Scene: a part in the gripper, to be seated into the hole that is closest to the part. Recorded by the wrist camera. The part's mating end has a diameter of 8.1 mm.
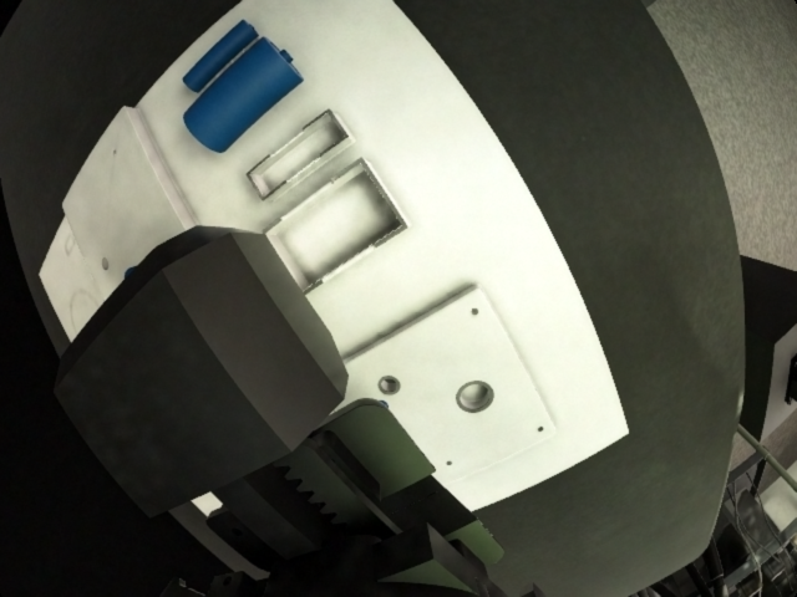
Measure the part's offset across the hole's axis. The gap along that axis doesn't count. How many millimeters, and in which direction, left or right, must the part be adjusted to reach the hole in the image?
1.9 mm, right
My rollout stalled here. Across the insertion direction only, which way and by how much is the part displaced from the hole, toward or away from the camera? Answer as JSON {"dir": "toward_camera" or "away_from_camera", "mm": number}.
{"dir": "away_from_camera", "mm": 4.4}
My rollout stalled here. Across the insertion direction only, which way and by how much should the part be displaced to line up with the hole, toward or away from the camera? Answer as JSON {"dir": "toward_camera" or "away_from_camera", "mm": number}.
{"dir": "toward_camera", "mm": 4.4}
